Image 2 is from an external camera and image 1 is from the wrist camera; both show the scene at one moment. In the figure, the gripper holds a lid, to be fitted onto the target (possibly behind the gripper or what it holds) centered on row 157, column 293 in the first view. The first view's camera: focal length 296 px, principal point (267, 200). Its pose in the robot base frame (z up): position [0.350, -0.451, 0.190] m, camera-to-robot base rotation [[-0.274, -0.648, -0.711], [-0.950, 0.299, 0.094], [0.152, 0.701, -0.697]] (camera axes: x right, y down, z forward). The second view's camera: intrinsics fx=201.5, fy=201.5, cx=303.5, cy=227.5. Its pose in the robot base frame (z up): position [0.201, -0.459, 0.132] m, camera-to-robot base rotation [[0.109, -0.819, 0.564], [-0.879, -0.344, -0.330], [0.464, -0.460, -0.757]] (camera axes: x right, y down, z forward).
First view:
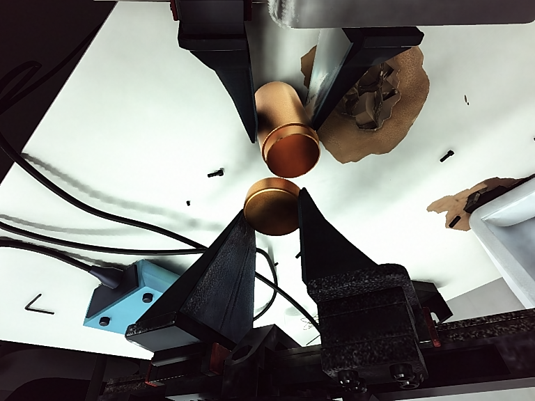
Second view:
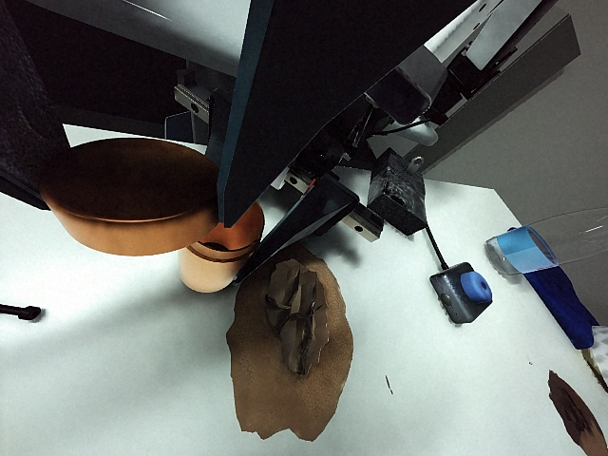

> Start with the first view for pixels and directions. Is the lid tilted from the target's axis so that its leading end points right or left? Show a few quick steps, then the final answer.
Leading end at (275, 202)
10 mm back along its center line: (274, 213)
If it were straight, that would be at (278, 215)
The difference has a component of 3.5 px left
At about 1.89 px/mm, that's 3.5 / 1.89 = 1.9 mm
Its rear end leans asin(1.9 / 10) = 11° that way, so its leading end points right
Answer: right
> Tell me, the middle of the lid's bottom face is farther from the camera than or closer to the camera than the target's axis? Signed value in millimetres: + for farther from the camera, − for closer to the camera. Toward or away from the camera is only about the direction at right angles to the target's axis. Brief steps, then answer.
The first view: leading end at (275, 202), target at (293, 157)
The second view: leading end at (155, 204), target at (227, 215)
Let g be the gap along the axis, d the offset away from the first view's camera, and s the offset to the right in the first view
s ≈ -16.6 mm
In the first view it looks 19.8 mm out along the axis: 0.63 g + 0.77 d + 0.06 s = 19.8
In the second view it looks -3.2 mm out along the axis: 0.54 g - 0.84 d - 0.06 s = -3.2
Solving: g = 15.1 mm, d = 14.7 mm
Answer: 14.7
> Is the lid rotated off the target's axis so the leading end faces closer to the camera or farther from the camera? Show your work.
Leading end at (275, 202)
10 mm back along its center line: (274, 213)
If it were straight, that would be at (278, 215)
The difference has a component of 2.5 px closer to the camera
At about 1.25 px/mm, that's 2.5 / 1.25 = 2.0 mm
Its rear end leans asin(2.0 / 10) = 12° that way, so its leading end points farther from the camera
Answer: farther
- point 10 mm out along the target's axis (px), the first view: (297, 168)
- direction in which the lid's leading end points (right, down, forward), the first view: [0.08, -0.60, 0.80]
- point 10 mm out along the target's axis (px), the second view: (232, 200)
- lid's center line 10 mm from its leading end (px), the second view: (147, 172)
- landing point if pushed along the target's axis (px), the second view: (159, 230)
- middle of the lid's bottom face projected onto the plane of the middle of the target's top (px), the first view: (270, 184)
